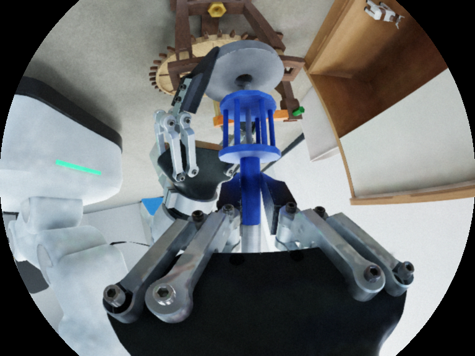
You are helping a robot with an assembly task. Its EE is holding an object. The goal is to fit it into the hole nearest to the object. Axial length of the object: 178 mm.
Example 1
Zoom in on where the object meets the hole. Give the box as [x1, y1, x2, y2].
[210, 30, 310, 130]
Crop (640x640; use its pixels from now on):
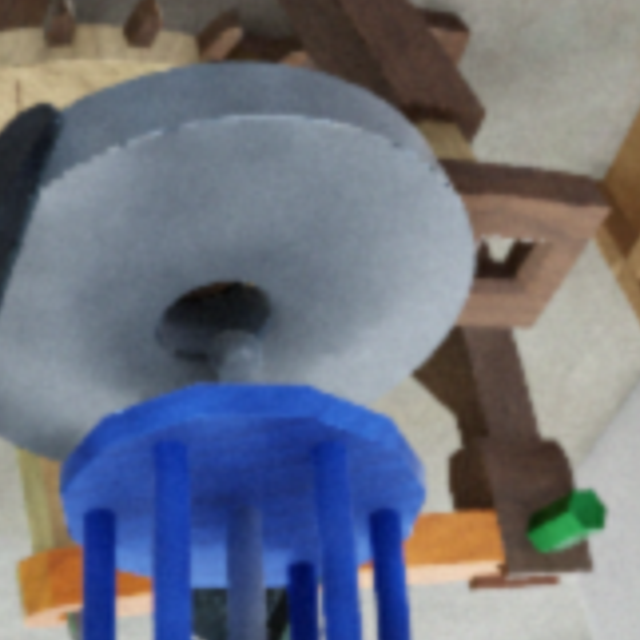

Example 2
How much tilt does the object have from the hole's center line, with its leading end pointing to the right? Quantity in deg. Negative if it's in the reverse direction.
+12

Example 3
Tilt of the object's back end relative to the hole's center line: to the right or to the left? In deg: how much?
12° left

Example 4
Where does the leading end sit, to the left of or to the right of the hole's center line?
Right

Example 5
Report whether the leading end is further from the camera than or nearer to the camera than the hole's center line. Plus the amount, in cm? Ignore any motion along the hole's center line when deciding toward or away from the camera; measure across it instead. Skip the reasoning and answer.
0.29 cm further

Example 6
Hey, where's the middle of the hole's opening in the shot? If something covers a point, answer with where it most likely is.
[218, 322]

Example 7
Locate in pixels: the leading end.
[234, 335]

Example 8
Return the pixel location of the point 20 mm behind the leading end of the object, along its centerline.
[239, 442]

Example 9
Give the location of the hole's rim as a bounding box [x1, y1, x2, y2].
[160, 283, 275, 358]

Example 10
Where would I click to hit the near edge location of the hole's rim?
[205, 287]

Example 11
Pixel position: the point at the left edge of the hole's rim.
[161, 340]

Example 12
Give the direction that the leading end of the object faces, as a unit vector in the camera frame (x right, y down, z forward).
[-0.01, -1.00, 0.09]

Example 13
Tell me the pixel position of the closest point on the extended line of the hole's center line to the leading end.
[219, 327]

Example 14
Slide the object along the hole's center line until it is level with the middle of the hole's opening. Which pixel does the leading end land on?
[232, 330]
